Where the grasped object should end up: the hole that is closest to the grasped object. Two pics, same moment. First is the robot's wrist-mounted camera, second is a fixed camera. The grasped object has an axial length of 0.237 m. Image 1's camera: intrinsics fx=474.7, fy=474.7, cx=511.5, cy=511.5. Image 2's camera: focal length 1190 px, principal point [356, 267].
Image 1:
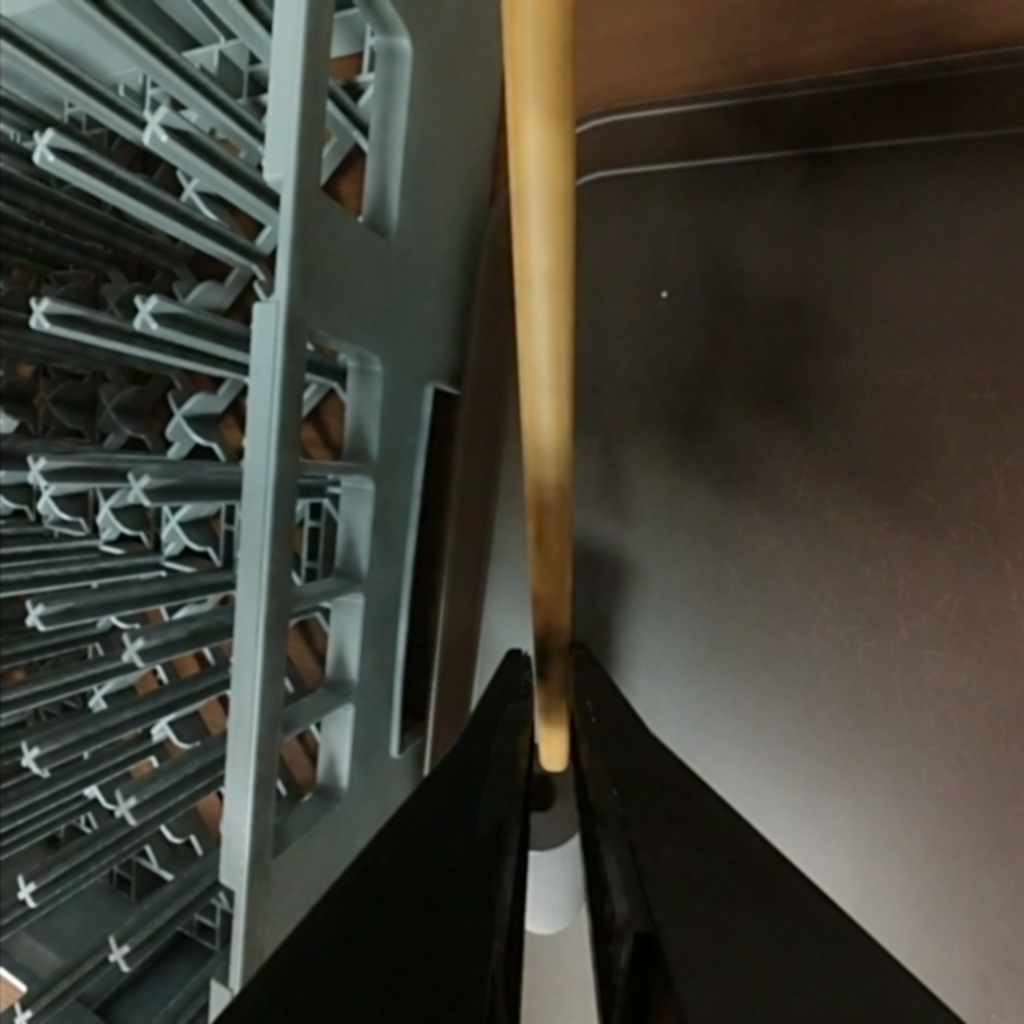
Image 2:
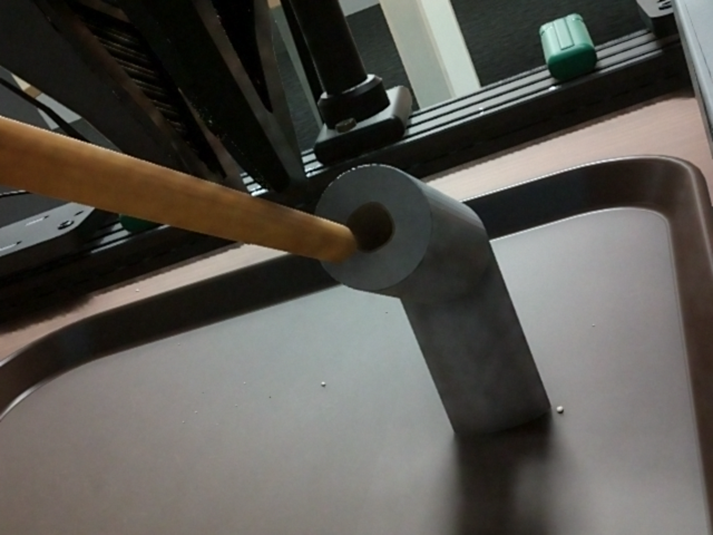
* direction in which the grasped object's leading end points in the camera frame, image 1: [0.06, 0.84, 0.54]
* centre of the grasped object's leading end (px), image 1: [554, 759]
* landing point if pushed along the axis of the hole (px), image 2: [359, 250]
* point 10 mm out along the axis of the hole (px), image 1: [535, 770]
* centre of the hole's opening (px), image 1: [536, 792]
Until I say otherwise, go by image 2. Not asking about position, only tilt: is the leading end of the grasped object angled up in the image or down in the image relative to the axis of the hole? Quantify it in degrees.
0°
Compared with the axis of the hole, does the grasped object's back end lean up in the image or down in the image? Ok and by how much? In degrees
0°
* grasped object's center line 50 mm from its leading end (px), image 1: [551, 612]
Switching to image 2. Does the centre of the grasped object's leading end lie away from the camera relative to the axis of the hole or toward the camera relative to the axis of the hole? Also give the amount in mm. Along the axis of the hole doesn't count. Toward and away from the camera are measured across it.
away, 0.9 mm
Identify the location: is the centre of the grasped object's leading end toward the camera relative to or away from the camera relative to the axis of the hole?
away
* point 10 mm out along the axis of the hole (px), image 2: [354, 221]
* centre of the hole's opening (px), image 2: [370, 227]
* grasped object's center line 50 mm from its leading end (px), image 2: [235, 215]
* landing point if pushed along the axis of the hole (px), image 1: [555, 781]
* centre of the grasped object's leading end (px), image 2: [341, 245]
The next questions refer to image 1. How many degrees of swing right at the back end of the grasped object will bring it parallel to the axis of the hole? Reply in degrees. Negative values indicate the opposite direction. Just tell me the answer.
0
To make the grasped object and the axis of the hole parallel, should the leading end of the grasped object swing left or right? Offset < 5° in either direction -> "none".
none
